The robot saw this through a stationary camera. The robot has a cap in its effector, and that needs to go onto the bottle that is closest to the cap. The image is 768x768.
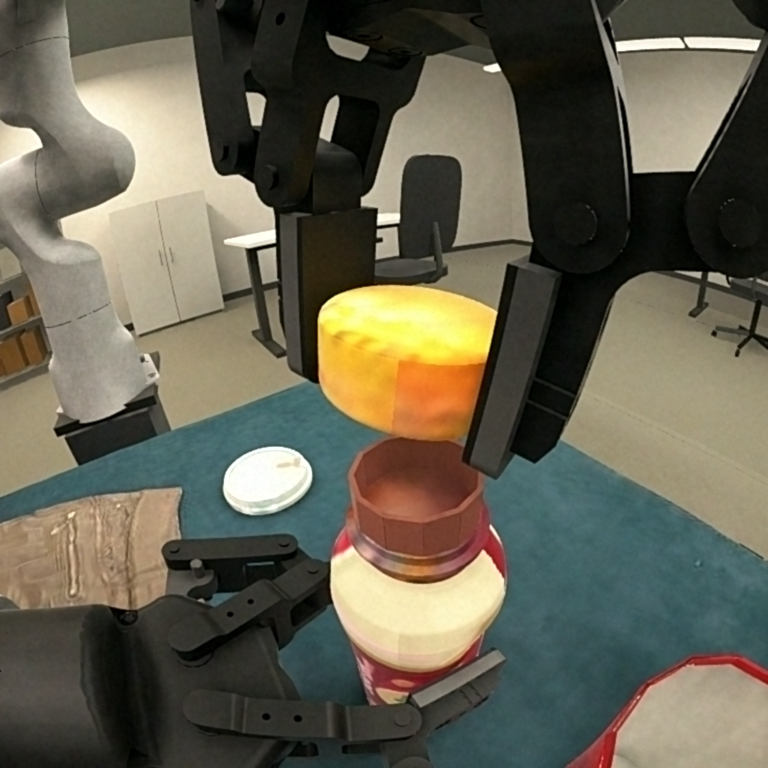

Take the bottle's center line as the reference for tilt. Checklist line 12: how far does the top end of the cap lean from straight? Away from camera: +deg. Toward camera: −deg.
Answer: -4°

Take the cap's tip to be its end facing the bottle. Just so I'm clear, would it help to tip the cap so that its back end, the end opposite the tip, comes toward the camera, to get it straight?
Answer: No

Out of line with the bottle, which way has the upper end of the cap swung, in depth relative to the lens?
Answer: Toward the lens

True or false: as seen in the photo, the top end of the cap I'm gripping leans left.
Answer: False

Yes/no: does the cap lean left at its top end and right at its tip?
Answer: no
